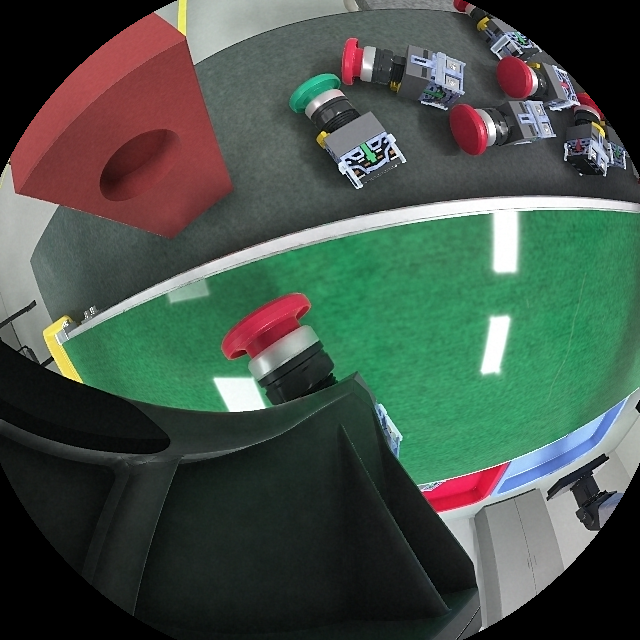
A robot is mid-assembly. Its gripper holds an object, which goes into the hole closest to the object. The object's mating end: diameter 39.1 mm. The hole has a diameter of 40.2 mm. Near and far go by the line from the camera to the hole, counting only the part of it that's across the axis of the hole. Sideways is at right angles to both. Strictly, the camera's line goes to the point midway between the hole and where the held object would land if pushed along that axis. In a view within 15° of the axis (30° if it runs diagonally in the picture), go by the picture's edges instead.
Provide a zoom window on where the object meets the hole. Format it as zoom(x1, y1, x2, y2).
zoom(0, 60, 370, 430)
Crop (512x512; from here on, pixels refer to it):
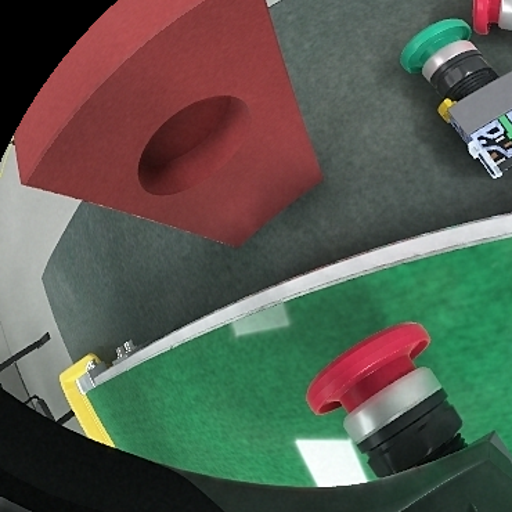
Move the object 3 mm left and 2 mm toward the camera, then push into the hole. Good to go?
No. Tilt the object's rear end 7 degrees right and 20 degrees away from the camera, pivoting on its leading end. Then make that move, and slide it straight in.
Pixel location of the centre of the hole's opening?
(196, 148)
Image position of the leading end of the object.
(359, 354)
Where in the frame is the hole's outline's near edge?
(174, 114)
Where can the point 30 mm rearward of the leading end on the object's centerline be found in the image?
(418, 443)
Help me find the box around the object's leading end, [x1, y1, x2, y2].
[305, 317, 410, 388]
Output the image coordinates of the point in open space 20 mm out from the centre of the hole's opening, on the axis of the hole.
(223, 191)
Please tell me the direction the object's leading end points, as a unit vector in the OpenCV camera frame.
[-0.56, -0.82, 0.07]
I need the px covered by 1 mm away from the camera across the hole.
1.7
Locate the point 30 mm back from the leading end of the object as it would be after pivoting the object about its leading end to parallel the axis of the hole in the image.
(421, 429)
